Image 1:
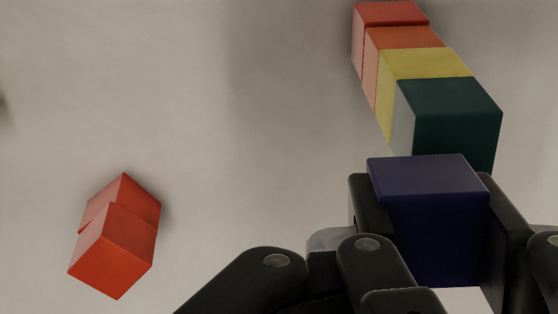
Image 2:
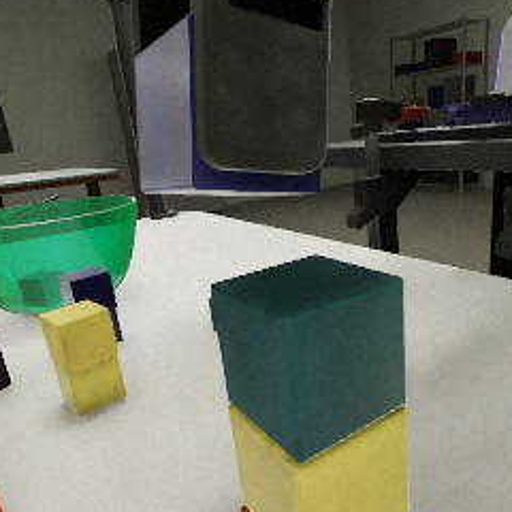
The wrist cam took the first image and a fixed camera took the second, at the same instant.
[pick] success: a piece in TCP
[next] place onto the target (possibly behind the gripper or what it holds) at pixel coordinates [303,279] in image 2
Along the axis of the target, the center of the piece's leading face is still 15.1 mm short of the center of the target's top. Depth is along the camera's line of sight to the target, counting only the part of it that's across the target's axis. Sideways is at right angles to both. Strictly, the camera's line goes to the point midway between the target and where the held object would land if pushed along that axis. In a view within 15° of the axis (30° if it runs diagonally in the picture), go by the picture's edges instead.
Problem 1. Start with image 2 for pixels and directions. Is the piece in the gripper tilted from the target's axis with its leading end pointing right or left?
Left
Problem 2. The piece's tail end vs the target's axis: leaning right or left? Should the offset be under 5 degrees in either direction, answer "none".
Right
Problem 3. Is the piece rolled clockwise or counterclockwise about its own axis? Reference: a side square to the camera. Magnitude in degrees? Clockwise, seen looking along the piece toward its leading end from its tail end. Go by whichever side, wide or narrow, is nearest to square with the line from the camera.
29 degrees counterclockwise
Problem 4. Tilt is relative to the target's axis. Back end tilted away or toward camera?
away
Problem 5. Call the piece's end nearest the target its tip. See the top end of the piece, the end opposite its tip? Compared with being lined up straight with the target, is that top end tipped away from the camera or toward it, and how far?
Away from the camera, 9 degrees.
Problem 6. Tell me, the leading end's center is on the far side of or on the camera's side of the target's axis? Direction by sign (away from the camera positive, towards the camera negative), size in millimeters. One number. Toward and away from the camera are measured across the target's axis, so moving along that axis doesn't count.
11.5
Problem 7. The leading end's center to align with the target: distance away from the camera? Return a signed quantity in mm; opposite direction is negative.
-11.5
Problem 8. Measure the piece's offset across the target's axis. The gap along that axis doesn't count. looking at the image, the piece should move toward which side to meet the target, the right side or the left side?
the right side
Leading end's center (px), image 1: (412, 198)
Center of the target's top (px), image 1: (454, 152)
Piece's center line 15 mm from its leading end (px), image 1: (424, 223)
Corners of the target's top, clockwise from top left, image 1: (416, 115), (505, 111), (490, 187), (407, 191)
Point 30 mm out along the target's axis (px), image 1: (491, 214)
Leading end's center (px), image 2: (228, 193)
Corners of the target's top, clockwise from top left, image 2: (206, 282), (316, 252), (407, 276), (282, 321)
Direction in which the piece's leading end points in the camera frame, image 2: [-0.01, 0.99, 0.15]
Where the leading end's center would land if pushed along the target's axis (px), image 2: (238, 269)
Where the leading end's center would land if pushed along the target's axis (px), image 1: (399, 168)
